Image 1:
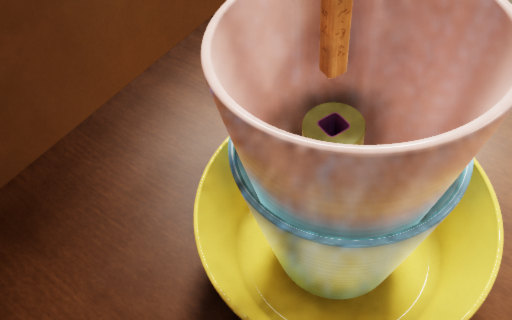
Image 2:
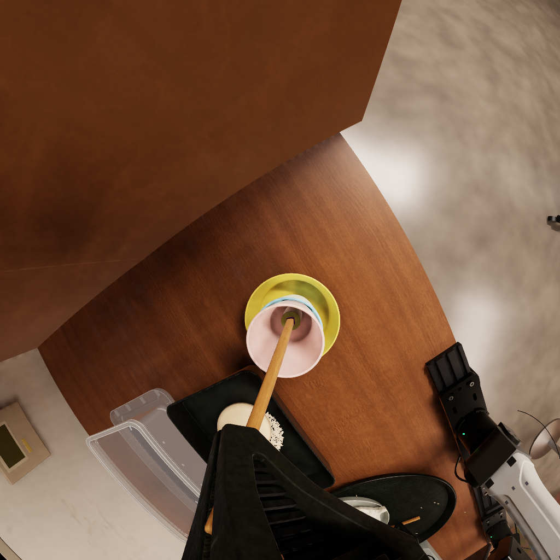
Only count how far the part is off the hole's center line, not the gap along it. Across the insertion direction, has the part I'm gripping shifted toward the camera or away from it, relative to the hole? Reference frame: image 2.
It has shifted toward the camera.
